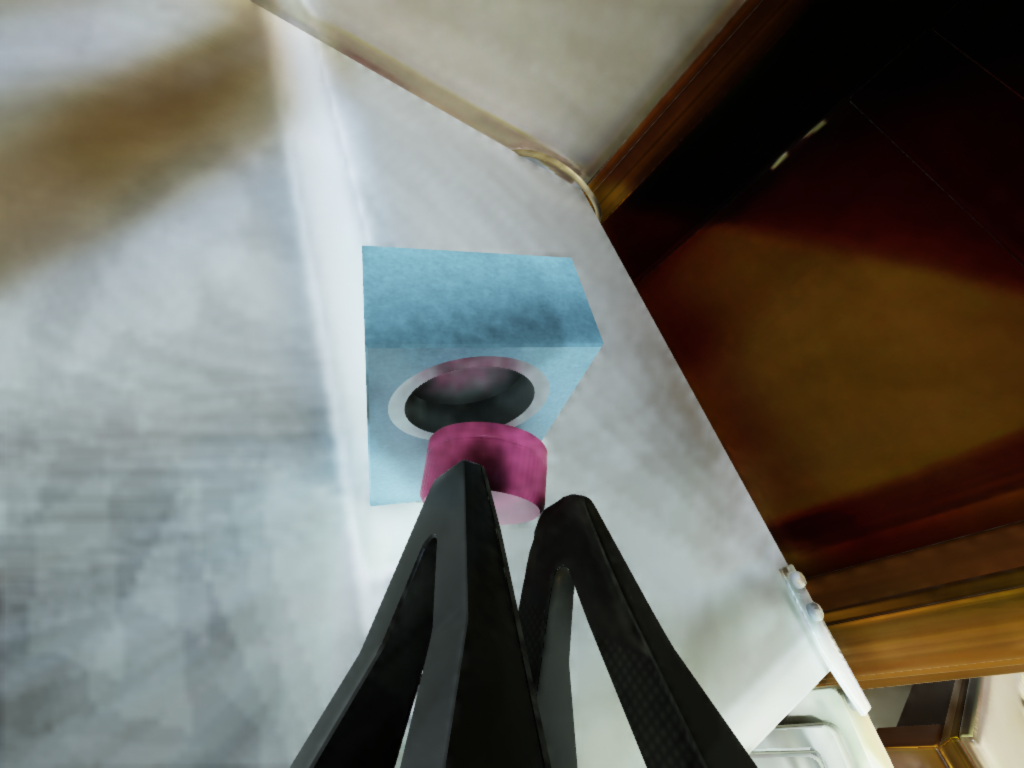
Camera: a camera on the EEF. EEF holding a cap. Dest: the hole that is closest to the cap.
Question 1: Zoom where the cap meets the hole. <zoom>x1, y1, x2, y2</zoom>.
<zoom>370, 280, 660, 570</zoom>
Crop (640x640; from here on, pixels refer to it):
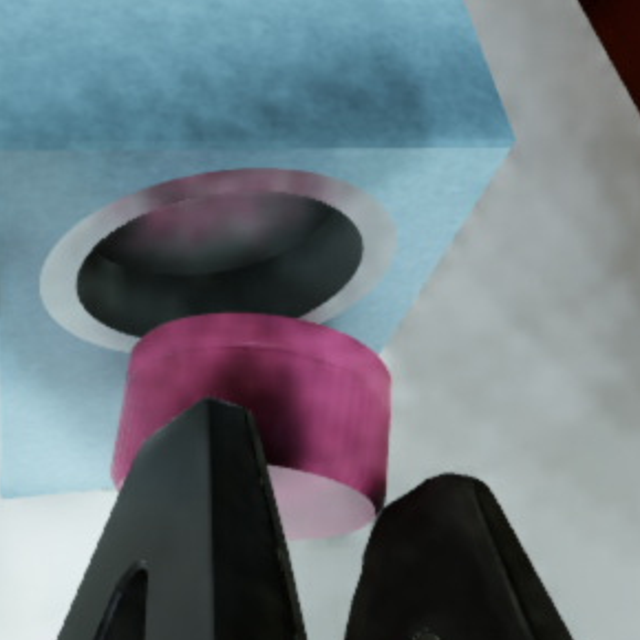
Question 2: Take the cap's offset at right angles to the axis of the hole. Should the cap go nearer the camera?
Yes
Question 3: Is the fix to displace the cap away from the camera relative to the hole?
No
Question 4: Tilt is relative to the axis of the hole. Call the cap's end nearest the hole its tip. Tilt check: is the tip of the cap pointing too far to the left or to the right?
right
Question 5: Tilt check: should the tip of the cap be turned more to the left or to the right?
left
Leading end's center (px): (261, 371)
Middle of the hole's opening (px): (223, 274)
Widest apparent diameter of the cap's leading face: 263 px
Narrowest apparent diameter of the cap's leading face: 106 px
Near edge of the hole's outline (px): (207, 195)
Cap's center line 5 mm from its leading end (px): (256, 410)
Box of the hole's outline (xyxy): [76, 191, 363, 341]
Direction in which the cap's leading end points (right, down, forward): [0.07, -0.85, 0.53]
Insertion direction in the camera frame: [-0.19, -0.83, 0.52]
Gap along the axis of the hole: 6.1 mm
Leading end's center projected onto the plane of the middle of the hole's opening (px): (252, 326)
